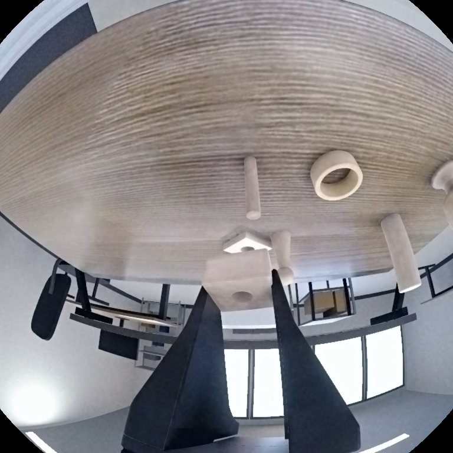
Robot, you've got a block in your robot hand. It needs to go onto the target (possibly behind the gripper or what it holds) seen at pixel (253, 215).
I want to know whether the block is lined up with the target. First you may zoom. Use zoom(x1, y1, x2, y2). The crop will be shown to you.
zoom(180, 180, 310, 310)
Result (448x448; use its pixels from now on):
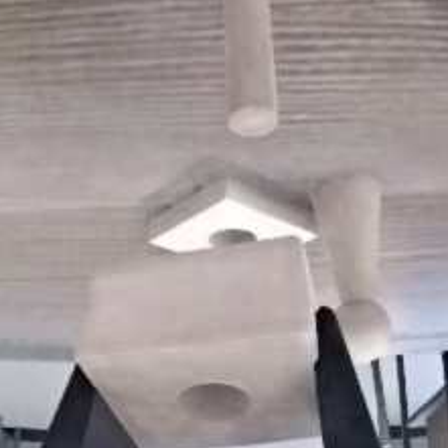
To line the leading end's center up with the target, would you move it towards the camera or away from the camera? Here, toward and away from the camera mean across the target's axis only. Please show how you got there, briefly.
Leading end at (215, 312), target at (252, 123)
Gap along the axis ≈ 32.1 mm
Pushed straight on, it lands at (214, 132)
Its miss has a component of 8.5 px away from the camera
Scale that way ≈ 3.4 px/mm
Offset = 8.5 / 3.4 = 2.5 mm
Answer: Towards
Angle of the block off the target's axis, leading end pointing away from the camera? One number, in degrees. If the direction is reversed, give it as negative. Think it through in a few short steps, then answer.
If it were straight, the block would be seen about 70° from end-on
It's seen about 53° from end-on
Its rear end leans 70 - 53 = 17° towards the camera, so its leading end points away from the camera
Answer: 17
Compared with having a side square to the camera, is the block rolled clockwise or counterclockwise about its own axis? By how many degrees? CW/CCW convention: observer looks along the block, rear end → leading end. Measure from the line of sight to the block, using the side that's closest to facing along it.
Counterclockwise, 14°
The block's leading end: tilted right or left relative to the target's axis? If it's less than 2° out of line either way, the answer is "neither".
neither
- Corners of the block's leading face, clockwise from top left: (86, 264), (302, 230), (327, 350), (148, 373)
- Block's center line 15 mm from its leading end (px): (213, 399)
